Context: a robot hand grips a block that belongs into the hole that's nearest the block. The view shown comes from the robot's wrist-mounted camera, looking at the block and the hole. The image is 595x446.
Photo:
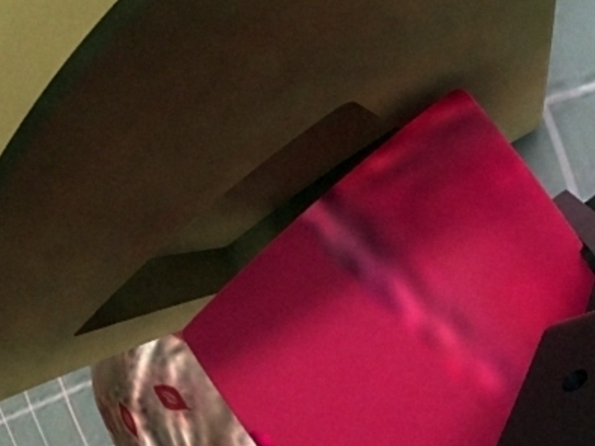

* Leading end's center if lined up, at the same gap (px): (290, 254)
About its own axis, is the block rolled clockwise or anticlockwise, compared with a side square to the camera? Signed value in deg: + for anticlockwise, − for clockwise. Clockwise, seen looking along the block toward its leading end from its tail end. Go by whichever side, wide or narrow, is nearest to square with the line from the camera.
16.0
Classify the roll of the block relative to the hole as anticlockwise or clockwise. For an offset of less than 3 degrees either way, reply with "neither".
neither
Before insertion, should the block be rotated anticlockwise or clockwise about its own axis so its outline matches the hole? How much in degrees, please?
Clockwise, 0.4 degrees
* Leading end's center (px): (362, 218)
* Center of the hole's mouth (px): (275, 228)
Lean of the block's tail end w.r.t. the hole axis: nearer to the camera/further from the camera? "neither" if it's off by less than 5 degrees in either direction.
neither
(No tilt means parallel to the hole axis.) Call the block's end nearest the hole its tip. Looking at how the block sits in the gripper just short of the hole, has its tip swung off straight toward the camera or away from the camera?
Its tip has swung 3.7° away from the camera.
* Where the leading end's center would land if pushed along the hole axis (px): (348, 194)
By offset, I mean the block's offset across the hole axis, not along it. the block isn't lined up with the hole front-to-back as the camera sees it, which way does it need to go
forward, toward the camera
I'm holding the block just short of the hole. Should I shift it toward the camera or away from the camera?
I should shift it toward the camera.
